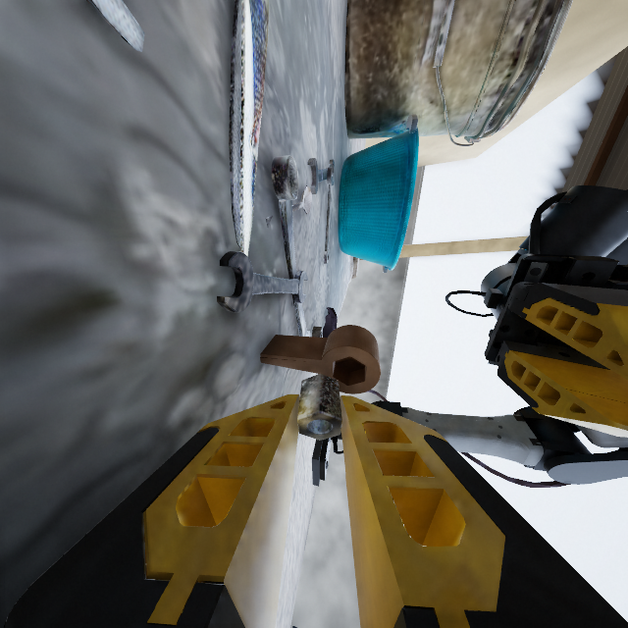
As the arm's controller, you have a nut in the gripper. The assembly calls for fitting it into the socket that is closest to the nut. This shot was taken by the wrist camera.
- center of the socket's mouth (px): (349, 371)
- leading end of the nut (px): (320, 388)
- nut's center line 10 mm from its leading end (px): (319, 407)
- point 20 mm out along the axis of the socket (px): (346, 400)
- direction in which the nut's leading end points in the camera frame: [0.03, -0.51, 0.86]
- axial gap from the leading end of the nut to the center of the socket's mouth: 18.7 mm
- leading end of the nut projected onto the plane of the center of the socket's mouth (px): (326, 363)
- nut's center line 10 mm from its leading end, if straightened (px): (315, 405)
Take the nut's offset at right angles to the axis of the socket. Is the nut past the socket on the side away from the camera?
No
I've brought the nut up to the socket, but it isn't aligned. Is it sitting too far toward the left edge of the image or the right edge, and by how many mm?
The left edge, 13.1 mm
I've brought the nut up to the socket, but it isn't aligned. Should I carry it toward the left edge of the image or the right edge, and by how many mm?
The right edge, 13.1 mm
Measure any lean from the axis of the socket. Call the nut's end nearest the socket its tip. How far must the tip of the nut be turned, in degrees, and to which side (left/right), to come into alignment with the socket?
11 degrees, right
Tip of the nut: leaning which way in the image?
Left
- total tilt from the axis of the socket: 12 degrees
